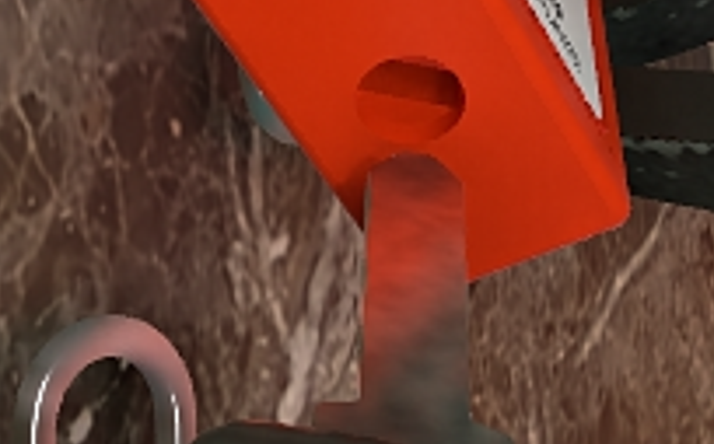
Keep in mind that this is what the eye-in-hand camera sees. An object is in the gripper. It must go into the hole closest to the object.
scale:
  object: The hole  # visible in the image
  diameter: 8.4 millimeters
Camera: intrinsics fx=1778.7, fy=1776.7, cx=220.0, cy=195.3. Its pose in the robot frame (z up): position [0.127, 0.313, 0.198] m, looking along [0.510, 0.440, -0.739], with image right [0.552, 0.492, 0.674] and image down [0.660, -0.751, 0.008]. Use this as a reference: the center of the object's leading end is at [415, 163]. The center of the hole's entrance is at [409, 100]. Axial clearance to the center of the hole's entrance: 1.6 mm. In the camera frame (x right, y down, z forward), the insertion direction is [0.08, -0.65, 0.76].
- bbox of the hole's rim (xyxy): [354, 56, 465, 143]
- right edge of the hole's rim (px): [466, 100]
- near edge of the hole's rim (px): [409, 55]
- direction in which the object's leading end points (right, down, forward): [0.09, -0.58, 0.81]
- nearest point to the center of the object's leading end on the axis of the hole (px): [409, 113]
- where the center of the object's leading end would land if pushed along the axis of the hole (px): [415, 150]
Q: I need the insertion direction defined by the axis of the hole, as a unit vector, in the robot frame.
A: [0.00, 0.86, -0.51]
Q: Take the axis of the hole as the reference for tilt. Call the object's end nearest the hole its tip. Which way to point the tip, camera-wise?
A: Toward the camera.
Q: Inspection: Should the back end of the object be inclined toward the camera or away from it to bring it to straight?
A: The back end should be inclined 5° away from the camera.
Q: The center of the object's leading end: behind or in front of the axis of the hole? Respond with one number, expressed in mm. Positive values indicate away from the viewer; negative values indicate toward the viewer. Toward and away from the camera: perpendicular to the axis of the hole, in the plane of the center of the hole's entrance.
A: 4.8
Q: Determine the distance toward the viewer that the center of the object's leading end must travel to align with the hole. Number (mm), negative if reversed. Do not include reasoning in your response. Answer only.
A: 4.8
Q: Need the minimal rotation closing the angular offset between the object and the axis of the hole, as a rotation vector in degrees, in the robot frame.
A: [2, 2, 4]
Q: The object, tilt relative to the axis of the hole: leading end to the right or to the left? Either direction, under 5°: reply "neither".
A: neither
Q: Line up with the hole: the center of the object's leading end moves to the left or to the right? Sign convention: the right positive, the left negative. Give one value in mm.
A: -0.4
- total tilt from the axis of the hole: 5°
